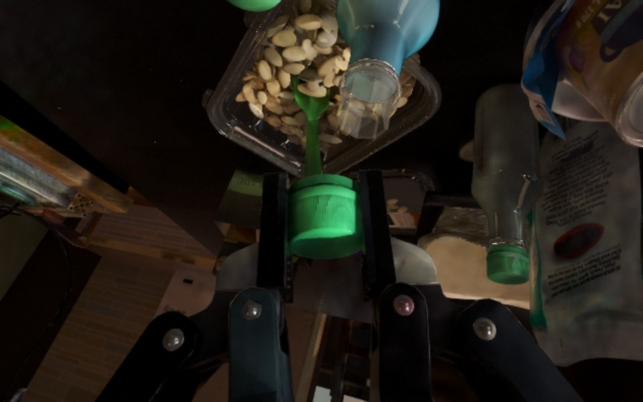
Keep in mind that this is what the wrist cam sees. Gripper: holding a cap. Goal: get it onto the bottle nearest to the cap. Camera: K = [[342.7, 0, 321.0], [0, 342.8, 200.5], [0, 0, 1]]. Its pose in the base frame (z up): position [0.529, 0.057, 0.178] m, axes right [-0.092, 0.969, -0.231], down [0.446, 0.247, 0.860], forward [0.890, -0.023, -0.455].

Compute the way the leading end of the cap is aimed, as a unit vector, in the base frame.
[0.05, -0.25, -0.97]
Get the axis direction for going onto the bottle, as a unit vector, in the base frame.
[0.00, 0.00, -1.00]
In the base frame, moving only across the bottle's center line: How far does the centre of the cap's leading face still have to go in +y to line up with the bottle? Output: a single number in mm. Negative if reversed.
7.1
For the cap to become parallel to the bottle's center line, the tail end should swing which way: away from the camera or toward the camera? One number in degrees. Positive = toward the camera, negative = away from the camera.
-2.6
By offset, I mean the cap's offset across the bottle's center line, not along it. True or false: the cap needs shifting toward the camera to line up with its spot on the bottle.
False
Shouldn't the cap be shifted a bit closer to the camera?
No
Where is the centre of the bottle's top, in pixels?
(362, 122)
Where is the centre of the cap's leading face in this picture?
(324, 194)
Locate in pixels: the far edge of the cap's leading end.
(321, 211)
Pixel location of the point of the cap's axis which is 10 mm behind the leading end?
(325, 220)
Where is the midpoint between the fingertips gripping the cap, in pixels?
(324, 184)
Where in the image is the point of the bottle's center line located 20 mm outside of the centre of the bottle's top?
(352, 164)
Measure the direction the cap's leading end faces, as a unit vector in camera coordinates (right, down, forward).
[-0.03, -0.87, 0.49]
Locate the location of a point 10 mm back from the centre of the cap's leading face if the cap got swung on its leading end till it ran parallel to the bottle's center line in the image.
(317, 220)
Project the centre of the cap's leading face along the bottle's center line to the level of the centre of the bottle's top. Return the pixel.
(345, 113)
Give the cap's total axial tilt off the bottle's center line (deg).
14.9
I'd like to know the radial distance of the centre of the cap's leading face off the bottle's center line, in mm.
7.6
